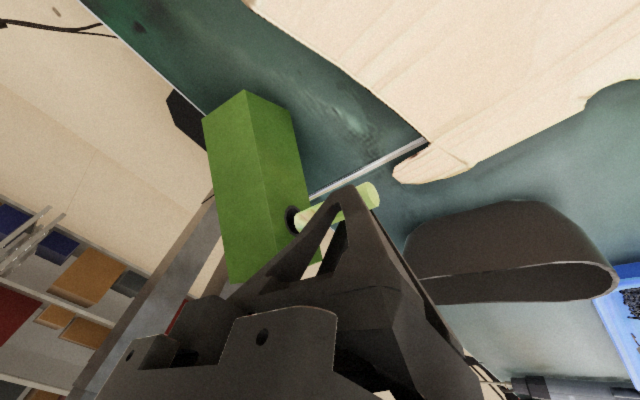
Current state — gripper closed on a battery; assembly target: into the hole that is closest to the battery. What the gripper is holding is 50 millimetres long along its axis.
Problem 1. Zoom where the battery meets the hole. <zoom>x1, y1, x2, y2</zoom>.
<zoom>260, 190, 360, 290</zoom>
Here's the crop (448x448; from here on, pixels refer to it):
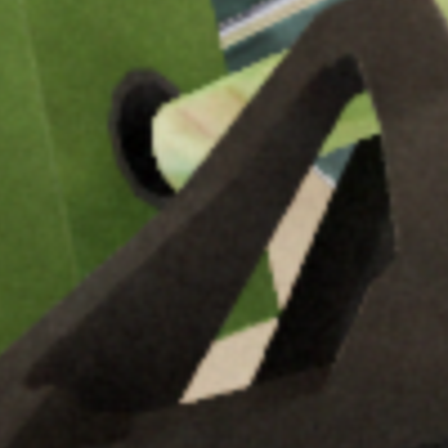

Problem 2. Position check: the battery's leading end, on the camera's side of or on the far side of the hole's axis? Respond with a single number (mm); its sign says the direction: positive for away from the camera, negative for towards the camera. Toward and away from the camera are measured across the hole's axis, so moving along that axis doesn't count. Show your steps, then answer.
Leading end at [180, 154], hole at [157, 138]
Gap along the axis ≈ 7.3 mm
Pushed straight in, it lands at [139, 166]
Its miss has a component of 24.7 px towards the camera
Scale that way ≈ 4.35 px/mm
Offset = 24.7 / 4.35 = 5.7 mm
Final answer: -5.7

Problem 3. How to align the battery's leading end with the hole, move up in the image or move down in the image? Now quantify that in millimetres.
Up, 3.0 mm

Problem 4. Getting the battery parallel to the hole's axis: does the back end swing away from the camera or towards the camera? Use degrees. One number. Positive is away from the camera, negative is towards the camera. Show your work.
If it were straight, the battery would be seen about 54° from end-on
It's seen about 55° from end-on
Its back end leans 55 - 54 = 1° away from the camera, so its leading end points towards the camera
Final answer: -1

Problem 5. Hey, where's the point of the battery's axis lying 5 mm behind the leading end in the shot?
[208, 142]

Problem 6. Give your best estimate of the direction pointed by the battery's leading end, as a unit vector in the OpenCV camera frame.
[-0.80, 0.37, 0.48]

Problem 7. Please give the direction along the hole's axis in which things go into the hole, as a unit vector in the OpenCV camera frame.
[-0.82, 0.26, 0.50]
